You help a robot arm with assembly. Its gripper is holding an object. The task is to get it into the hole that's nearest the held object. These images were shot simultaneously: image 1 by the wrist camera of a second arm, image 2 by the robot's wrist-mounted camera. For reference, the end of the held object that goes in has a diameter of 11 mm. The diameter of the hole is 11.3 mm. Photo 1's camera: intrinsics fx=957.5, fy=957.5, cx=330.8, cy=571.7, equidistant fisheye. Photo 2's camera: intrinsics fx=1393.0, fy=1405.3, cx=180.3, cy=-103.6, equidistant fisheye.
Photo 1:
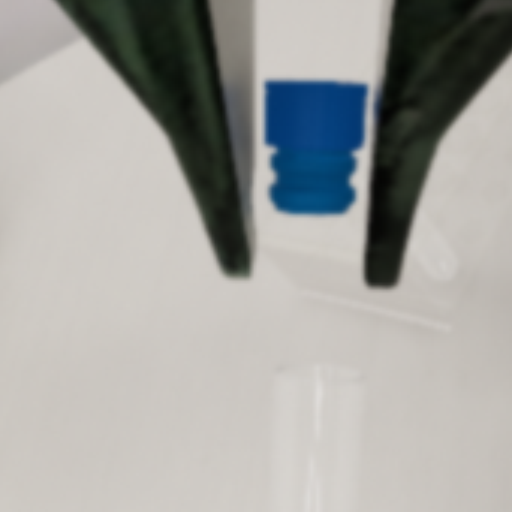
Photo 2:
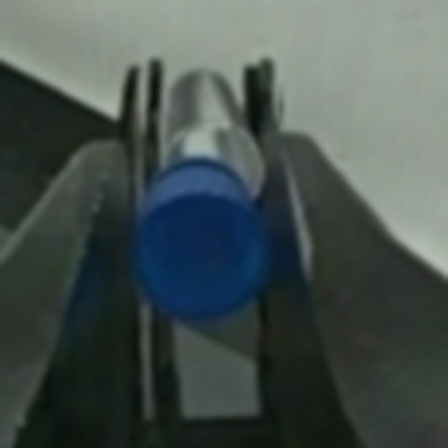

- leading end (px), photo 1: [311, 209]
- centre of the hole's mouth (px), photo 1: [319, 372]
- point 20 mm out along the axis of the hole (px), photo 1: [327, 220]
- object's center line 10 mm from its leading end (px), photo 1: [314, 133]
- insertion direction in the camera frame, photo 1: [-0.05, 0.92, 0.38]
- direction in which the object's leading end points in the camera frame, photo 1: [-0.04, 0.87, 0.50]
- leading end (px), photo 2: [197, 201]
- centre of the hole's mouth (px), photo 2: [212, 170]
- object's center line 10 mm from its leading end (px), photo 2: [199, 234]
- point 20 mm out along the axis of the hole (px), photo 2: [217, 202]
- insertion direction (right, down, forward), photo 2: [0.00, 0.03, 1.00]
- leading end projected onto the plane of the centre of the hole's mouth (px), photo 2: [194, 168]
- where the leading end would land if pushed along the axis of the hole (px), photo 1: [304, 371]

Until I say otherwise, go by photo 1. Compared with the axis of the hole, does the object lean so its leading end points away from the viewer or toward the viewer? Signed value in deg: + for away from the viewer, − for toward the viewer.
+8

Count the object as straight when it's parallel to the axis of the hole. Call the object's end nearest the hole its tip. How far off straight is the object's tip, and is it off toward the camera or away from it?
8°, away from the camera

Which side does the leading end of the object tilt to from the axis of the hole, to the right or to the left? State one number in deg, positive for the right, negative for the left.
0
